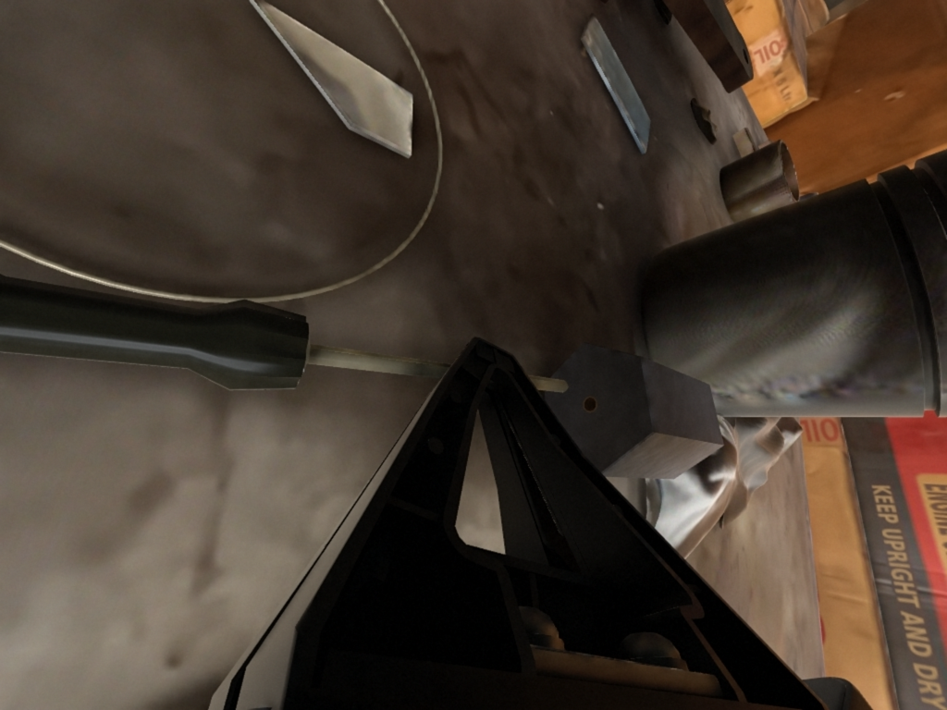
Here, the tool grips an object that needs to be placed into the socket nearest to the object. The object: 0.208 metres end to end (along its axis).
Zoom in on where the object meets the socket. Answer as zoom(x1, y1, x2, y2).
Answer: zoom(520, 330, 620, 430)
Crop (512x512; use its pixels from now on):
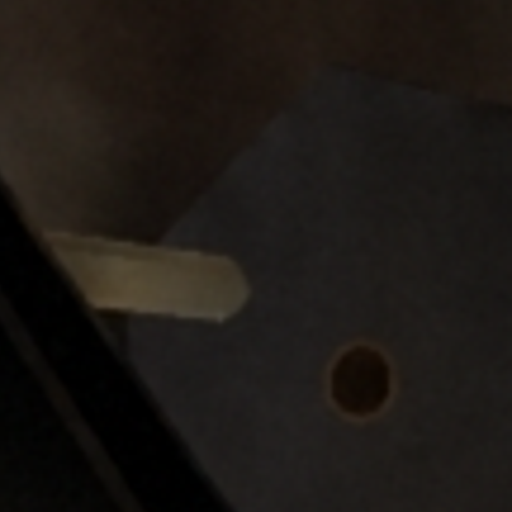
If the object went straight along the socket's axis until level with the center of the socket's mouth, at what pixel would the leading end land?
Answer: (370,323)
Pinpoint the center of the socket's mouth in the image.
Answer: (360,381)
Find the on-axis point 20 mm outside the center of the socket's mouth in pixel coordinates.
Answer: (160,335)
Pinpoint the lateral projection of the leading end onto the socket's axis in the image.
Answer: (239,353)
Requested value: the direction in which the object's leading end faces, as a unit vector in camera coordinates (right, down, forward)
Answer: [0.80, 0.14, 0.58]
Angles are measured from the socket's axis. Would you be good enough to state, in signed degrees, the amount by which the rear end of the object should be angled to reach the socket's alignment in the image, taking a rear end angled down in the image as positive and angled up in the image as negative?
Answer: -5°
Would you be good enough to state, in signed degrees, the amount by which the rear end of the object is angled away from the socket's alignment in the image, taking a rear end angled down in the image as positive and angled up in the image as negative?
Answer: +5°
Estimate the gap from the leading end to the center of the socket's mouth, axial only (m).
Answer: 0.0126
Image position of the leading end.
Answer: (250,292)
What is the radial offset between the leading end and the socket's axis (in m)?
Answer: 0.0039
